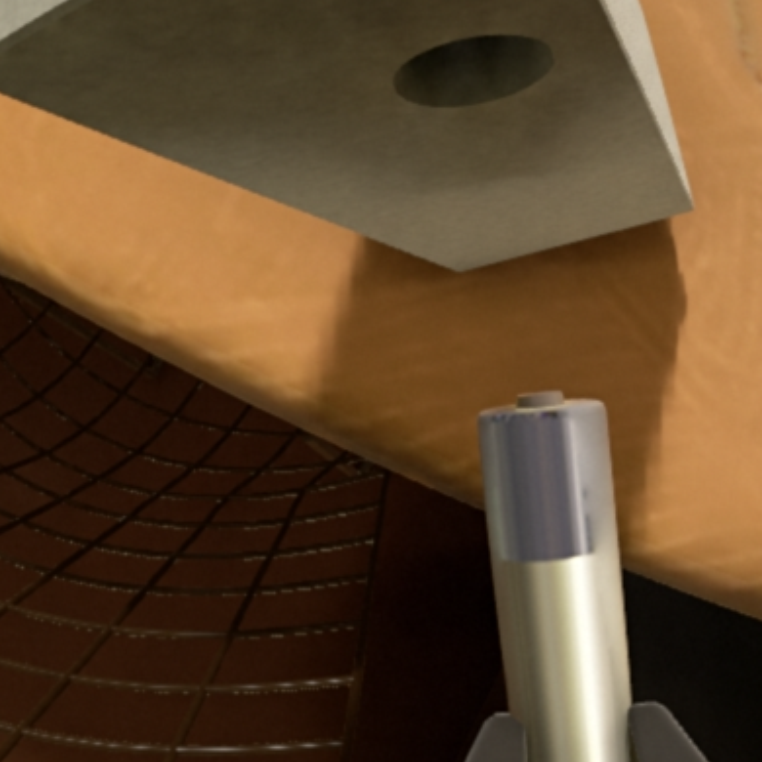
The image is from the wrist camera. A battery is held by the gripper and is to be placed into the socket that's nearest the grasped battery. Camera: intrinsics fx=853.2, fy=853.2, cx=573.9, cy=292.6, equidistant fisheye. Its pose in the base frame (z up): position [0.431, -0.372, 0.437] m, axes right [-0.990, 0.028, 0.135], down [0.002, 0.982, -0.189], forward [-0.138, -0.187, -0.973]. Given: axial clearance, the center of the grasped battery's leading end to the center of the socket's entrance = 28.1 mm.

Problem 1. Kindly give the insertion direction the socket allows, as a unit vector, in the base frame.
[0.18, -0.98, 0.00]
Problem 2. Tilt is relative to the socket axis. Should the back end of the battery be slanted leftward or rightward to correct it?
It should be slanted rightward.
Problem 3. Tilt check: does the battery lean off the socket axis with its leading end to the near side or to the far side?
Near side
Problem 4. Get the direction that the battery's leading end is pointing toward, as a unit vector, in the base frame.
[0.08, -0.99, 0.12]
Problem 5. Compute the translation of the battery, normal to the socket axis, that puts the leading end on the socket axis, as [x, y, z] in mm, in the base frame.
[0.0, 0.0, 0.4]
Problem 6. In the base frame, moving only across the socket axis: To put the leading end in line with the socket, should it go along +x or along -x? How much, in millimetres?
0 mm
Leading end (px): x=539, y=393
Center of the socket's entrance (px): x=474, y=72
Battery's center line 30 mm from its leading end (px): x=572, y=736
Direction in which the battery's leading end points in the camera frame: [-0.09, -0.99, 0.06]
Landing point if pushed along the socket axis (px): x=474, y=74
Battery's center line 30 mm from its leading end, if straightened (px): x=616, y=744
